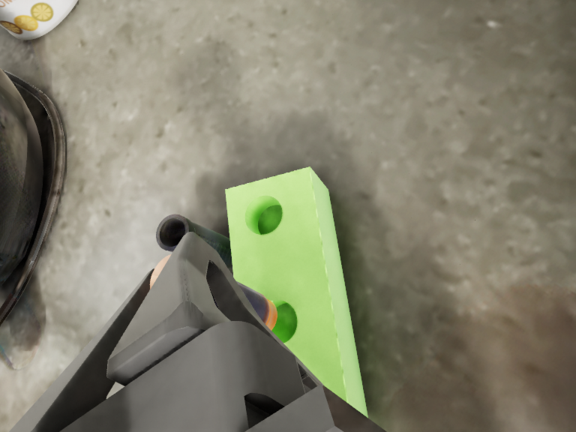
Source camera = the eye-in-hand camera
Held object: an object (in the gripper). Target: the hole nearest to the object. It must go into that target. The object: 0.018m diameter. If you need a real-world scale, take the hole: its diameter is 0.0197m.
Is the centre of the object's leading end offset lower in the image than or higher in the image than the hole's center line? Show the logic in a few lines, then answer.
Leading end at [261, 317], hole at [276, 321]
Gap along the axis ≈ 13.0 mm
Pushed straight in, it lands at [272, 319]
Its miss has a component of 2.1 px toward the top of the picture
Scale that way ≈ 2.27 px/mm
Offset = 2.1 / 2.27 = 0.9 mm
=> Higher

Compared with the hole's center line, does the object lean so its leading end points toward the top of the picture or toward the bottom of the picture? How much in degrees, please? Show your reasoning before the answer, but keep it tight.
Leading end at [261, 317]
30 mm back along its center line: [218, 299]
If it were straight, that would be at [229, 313]
The difference has a component of 13.2 px toward the top of the picture
At about 2.77 px/mm, that's 13.2 / 2.77 = 4.8 mm
Its back end leans asin(4.8 / 30) = 9° that way, so its leading end points toward the bottom of the picture
=> 9 deg down

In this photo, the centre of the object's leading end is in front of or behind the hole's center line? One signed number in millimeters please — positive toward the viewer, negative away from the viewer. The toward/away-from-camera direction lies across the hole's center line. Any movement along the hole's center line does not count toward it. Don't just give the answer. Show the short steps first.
Leading end at [261, 317], hole at [276, 321]
Gap along the axis ≈ 13.0 mm
Pushed straight in, it lands at [272, 319]
Its miss has a component of 4.6 px away from the viewer
Scale that way ≈ 2.06 px/mm
Offset = 4.6 / 2.06 = 2.2 mm
=> -2.2

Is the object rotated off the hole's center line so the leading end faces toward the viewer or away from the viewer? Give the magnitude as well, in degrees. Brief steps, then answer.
If it were straight, the object would be seen about 23° from end-on
It's seen about 35° from end-on
Its back end leans 35 - 23 = 12° away from the viewer, so its leading end points toward the viewer
=> 12 deg toward
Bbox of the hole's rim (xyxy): [256, 299, 297, 344]
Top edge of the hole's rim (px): [279, 299]
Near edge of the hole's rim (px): [297, 324]
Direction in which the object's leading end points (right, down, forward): [0.49, 0.41, 0.77]
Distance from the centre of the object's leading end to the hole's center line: 2.4 mm
